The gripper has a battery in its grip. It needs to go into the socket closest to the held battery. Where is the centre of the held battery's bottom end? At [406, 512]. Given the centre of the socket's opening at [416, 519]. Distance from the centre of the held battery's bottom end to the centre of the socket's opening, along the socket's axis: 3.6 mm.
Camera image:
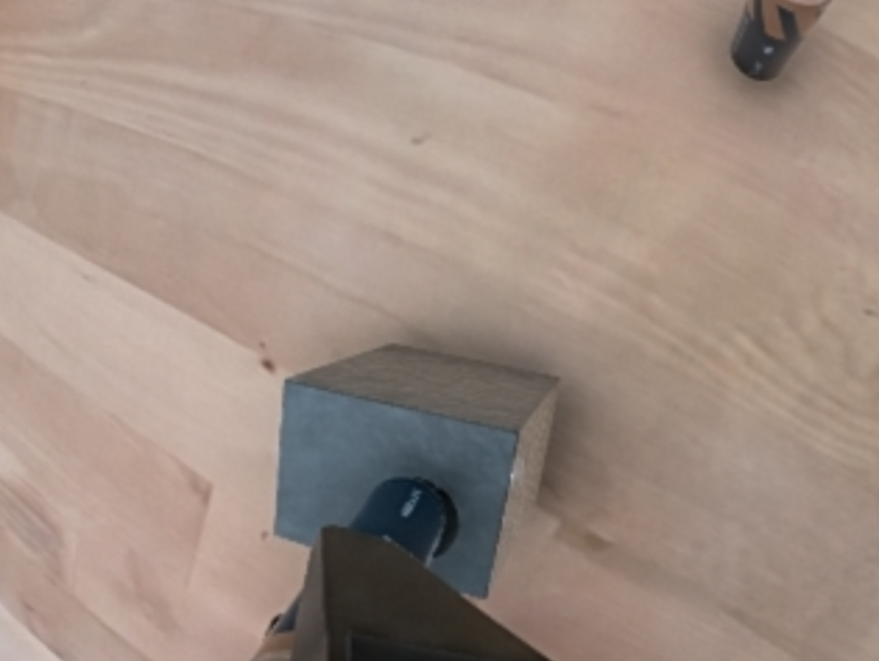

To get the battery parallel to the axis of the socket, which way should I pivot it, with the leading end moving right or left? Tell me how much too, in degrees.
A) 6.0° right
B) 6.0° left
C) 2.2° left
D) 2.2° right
A
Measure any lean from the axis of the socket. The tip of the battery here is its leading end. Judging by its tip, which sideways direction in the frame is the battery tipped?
Left
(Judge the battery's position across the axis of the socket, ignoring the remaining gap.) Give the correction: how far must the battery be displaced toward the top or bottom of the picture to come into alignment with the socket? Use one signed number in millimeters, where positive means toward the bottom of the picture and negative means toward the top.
+2.6 mm
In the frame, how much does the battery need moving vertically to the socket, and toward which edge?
2.6 mm, toward the bottom edge
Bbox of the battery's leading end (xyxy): [367, 475, 446, 548]
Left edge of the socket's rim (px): [375, 513]
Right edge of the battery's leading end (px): [446, 516]
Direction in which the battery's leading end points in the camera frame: [0.23, -0.30, 0.93]
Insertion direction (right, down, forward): [0.33, -0.22, 0.92]
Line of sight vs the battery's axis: 30.3°
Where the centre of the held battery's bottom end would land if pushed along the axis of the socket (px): [413, 505]
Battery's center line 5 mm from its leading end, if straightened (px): [396, 523]
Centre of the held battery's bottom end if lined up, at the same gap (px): [409, 526]
